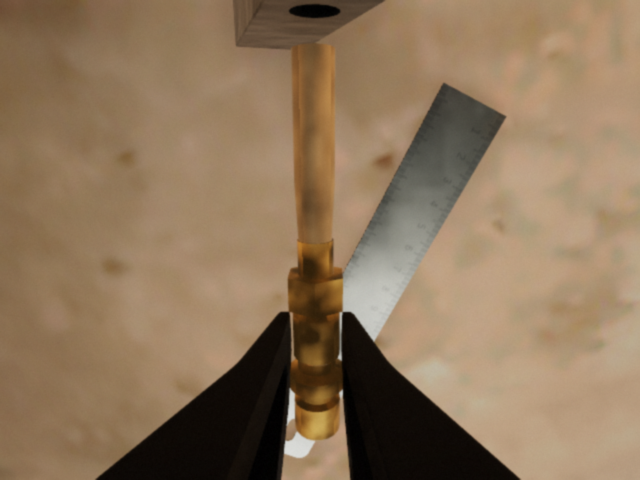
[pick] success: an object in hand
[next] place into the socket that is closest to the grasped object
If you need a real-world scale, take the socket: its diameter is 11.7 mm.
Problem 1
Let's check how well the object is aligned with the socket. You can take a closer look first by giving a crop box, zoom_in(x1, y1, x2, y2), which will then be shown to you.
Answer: zoom_in(200, 0, 440, 240)
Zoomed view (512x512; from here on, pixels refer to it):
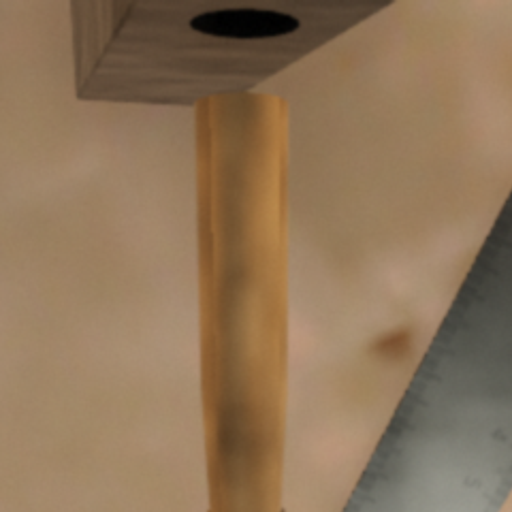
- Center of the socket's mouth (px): [244, 24]
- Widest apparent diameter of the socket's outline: 111 px
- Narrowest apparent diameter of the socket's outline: 29 px
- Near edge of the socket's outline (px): [244, 8]
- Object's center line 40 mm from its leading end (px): [245, 452]
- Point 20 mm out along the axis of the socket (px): [245, 223]
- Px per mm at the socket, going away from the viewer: 2.5
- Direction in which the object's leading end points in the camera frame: [-0.01, -0.97, -0.25]
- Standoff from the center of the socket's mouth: 7.3 mm
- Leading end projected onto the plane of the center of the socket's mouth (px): [241, 31]
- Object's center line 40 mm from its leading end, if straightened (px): [242, 448]

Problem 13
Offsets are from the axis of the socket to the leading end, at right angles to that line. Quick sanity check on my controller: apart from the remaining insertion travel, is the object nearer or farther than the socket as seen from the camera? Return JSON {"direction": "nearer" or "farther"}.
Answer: {"direction": "farther"}

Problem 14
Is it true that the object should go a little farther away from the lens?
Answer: No
